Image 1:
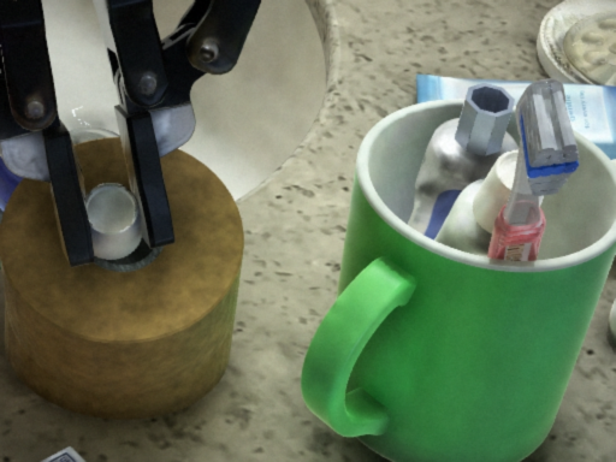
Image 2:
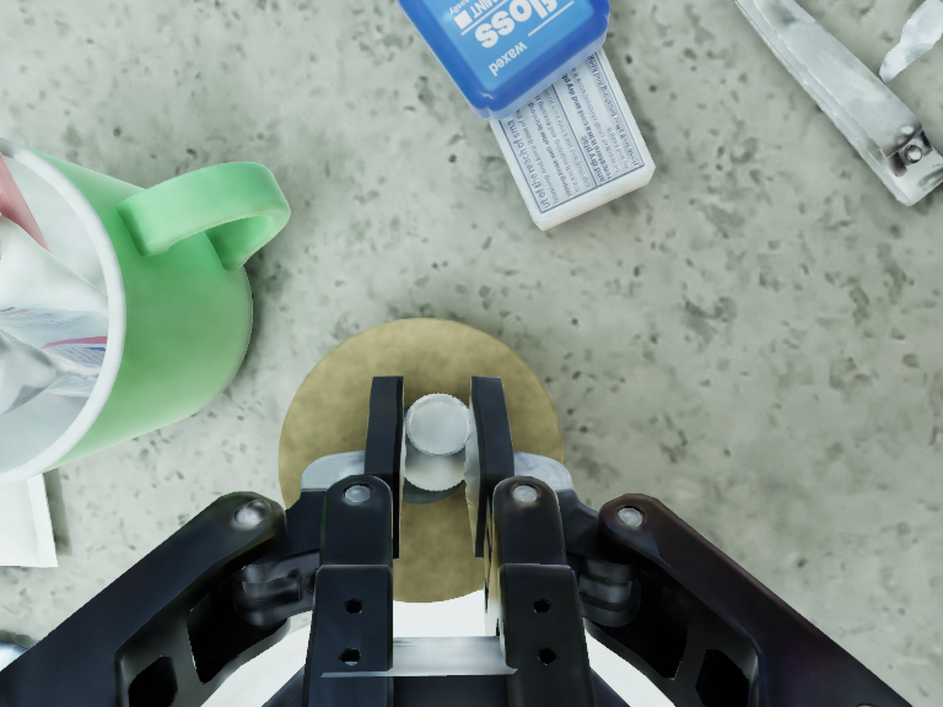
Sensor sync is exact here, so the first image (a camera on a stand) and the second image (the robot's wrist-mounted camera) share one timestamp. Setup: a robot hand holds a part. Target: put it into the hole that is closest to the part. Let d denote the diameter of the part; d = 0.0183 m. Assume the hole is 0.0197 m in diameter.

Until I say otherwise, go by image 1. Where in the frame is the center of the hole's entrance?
(122, 235)

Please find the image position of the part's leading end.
(110, 229)

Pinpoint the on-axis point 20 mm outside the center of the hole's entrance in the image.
(122, 196)

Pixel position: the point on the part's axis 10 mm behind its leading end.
(110, 217)

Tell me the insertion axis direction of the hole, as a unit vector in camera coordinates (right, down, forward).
[-0.10, 0.53, 0.84]

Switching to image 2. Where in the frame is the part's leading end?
(435, 455)

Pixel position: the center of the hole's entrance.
(421, 454)

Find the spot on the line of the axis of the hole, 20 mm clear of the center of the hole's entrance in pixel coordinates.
(419, 442)

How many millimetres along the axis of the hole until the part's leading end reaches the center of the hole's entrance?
3.2 mm

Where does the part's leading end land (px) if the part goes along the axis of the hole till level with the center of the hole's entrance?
(435, 456)

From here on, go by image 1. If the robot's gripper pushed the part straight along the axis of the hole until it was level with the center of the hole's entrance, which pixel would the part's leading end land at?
(110, 235)

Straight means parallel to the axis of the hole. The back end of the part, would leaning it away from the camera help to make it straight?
Yes

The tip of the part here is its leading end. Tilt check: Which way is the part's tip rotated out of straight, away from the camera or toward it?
The tip is rotated 13° away from the camera.

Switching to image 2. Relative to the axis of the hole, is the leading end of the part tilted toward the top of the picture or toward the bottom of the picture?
Down

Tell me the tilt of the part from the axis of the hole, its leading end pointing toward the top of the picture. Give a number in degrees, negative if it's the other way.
-12
